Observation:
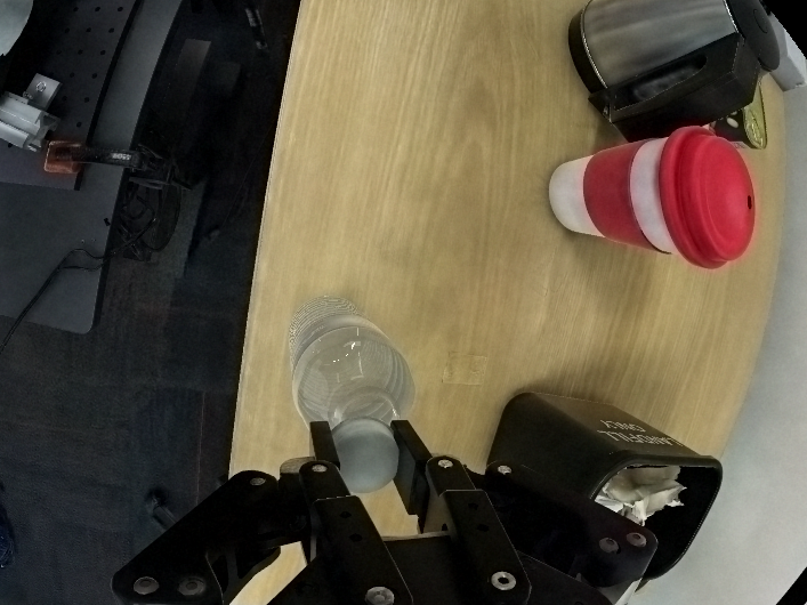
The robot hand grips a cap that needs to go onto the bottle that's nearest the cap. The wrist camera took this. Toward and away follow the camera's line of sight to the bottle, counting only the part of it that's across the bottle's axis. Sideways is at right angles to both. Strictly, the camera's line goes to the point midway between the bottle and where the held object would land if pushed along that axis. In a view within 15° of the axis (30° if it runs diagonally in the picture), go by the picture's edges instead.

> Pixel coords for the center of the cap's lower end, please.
(360, 449)

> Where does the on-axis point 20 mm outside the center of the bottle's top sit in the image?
(378, 444)

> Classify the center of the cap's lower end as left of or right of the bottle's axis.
left

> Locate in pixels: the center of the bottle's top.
(369, 423)

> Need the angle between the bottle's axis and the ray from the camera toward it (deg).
27 degrees

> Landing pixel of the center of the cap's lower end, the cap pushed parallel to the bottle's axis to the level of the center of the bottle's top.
(353, 428)

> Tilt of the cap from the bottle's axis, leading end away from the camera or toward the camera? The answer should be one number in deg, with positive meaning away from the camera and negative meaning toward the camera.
0

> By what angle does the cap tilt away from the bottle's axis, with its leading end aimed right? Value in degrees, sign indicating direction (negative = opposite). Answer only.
0

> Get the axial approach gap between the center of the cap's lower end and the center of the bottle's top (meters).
0.019 m
